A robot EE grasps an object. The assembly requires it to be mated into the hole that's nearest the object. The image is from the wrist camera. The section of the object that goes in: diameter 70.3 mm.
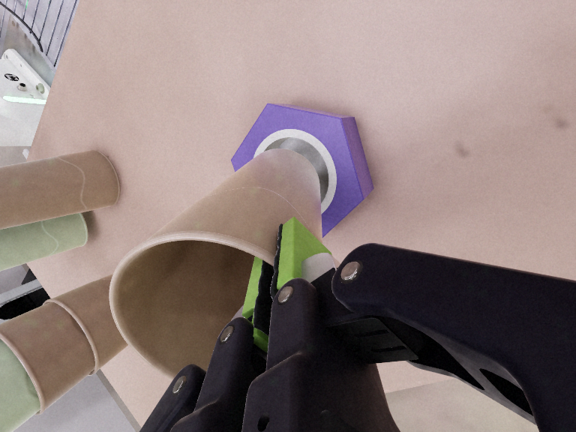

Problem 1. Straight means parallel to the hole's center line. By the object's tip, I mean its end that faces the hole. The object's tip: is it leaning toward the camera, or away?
away
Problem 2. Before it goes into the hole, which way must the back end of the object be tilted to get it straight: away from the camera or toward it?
The back end must be tilted 13° away from the camera.
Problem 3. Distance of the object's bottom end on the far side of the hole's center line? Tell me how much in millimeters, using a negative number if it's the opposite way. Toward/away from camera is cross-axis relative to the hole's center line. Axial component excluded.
5.0
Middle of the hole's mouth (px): [291, 177]
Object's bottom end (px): [281, 185]
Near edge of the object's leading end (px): [315, 168]
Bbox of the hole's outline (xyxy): [257, 137, 328, 215]
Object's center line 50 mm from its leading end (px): [270, 210]
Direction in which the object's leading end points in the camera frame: [0.15, -0.45, 0.88]
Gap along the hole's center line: 12.3 mm
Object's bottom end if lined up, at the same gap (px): [284, 180]
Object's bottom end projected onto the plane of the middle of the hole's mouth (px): [288, 182]
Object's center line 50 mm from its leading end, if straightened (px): [249, 200]
